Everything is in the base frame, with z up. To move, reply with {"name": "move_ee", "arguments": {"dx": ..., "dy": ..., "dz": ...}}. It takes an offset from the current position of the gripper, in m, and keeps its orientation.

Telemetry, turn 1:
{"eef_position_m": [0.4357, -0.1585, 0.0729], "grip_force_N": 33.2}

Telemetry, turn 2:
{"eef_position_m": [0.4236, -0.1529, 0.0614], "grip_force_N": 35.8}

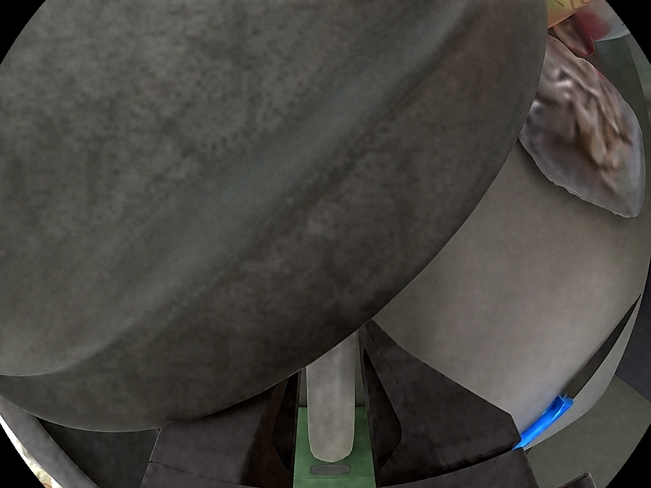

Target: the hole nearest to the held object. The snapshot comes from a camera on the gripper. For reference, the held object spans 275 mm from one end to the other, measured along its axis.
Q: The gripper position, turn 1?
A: [0.4357, -0.1585, 0.0729]
